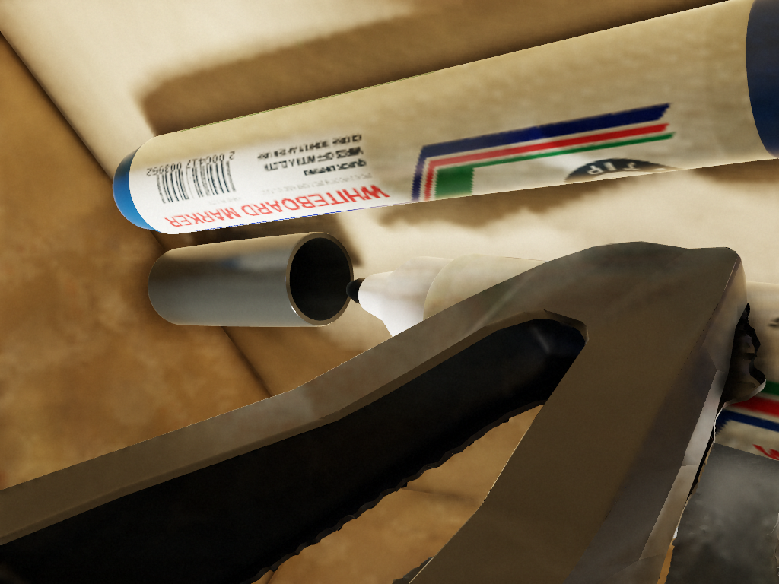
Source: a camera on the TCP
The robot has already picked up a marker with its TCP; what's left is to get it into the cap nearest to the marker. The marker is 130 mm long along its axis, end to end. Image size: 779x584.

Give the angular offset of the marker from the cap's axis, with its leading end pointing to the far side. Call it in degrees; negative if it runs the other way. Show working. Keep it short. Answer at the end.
If it were straight, the marker would be seen about 46° from end-on
It's seen about 34° from end-on
Its tail end leans 46 - 34 = 12° to the near side, so its leading end points to the far side
So: 12
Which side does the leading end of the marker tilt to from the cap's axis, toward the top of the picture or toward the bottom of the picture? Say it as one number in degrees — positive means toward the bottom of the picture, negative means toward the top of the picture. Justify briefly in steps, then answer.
Leading end at (350, 288)
20 mm back along its center line: (431, 303)
If it were straight, that would be at (454, 284)
The difference has a component of 18.3 px toward the bottom of the picture
At about 7.27 px/mm, that's 18.3 / 7.27 = 2.5 mm
Its tail end leans asin(2.5 / 20) = 7° that way, so its leading end points toward the top of the picture
So: -7
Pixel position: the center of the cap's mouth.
(320, 278)
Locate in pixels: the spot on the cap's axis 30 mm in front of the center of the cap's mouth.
(474, 270)
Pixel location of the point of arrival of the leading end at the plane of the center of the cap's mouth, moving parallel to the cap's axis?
(321, 289)
